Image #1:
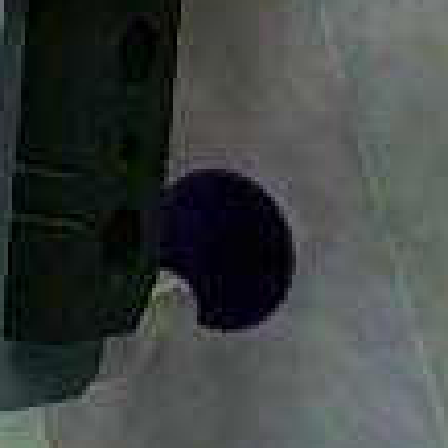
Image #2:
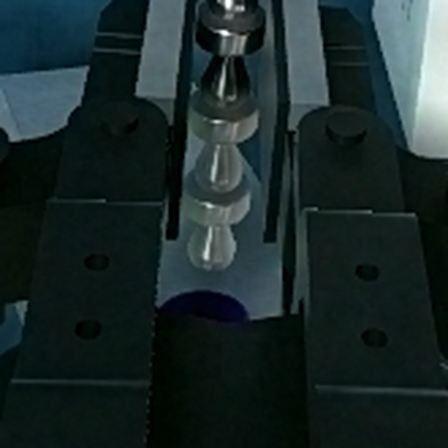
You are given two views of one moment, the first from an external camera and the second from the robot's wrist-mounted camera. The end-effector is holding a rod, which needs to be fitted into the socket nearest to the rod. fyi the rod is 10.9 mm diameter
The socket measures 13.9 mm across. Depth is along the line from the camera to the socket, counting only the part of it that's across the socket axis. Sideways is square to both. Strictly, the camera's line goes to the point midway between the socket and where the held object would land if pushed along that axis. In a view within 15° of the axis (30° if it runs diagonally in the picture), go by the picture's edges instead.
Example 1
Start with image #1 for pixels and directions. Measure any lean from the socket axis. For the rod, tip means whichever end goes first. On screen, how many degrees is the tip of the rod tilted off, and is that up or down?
7°, down
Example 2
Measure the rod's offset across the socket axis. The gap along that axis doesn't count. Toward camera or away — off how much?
2 mm away from the camera.
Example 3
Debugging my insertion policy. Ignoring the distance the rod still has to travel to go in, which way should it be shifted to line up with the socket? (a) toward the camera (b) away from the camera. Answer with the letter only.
a
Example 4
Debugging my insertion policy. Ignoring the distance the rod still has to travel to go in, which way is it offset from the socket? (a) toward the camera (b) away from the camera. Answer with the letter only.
b
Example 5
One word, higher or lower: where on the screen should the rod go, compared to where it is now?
higher
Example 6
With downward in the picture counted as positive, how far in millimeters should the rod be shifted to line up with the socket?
-3 mm
